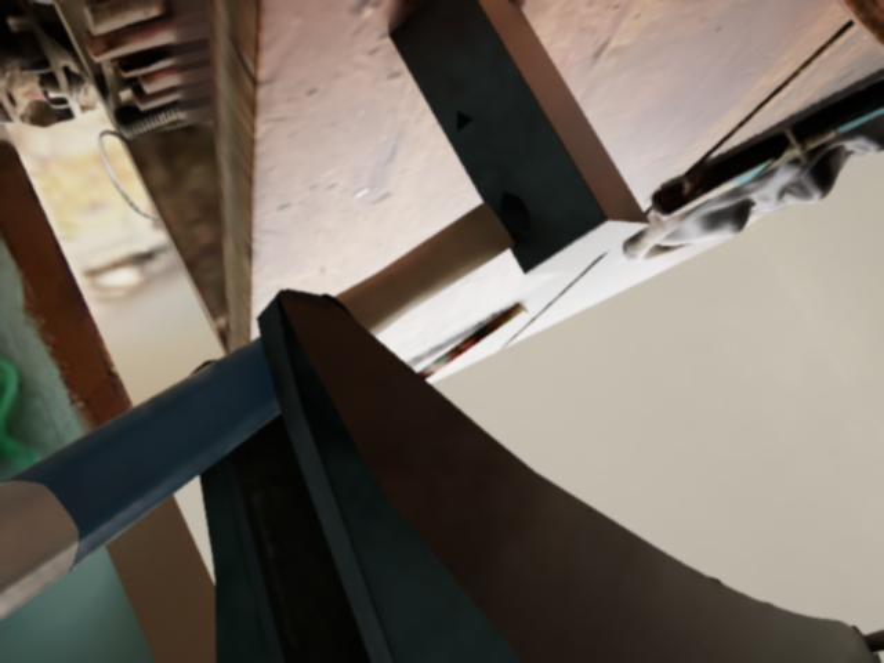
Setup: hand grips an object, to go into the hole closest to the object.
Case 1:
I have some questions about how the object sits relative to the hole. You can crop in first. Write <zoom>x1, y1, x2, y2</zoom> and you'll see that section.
<zoom>400, 170, 550, 320</zoom>
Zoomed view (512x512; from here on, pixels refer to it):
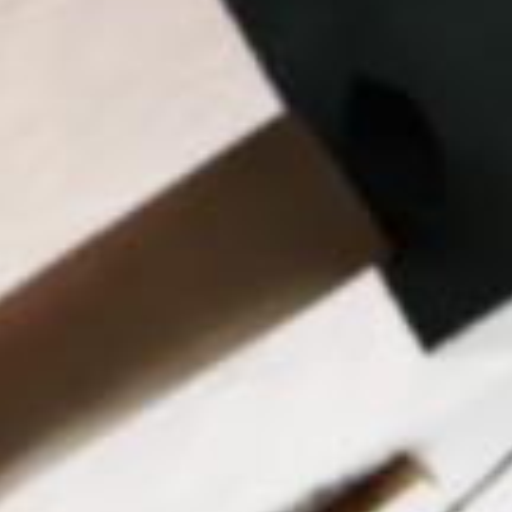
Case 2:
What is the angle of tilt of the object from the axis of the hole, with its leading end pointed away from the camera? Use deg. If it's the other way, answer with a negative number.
+9.2
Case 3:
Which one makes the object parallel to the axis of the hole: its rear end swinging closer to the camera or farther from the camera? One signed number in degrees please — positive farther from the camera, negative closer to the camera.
+9.2
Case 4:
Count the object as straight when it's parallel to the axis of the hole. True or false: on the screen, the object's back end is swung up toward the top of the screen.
False
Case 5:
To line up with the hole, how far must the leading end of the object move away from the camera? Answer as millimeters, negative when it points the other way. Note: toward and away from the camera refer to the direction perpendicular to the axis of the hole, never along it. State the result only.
-3.4
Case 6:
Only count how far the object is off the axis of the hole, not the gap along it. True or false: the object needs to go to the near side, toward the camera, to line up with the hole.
True
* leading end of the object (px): (342, 179)
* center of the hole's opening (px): (395, 148)
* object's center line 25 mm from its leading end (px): (238, 247)
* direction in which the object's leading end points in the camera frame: [0.34, -0.30, 0.89]
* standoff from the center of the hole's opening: 1.8 mm
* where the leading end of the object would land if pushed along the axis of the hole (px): (351, 180)
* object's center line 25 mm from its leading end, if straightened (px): (185, 172)
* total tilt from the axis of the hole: 14.2 degrees
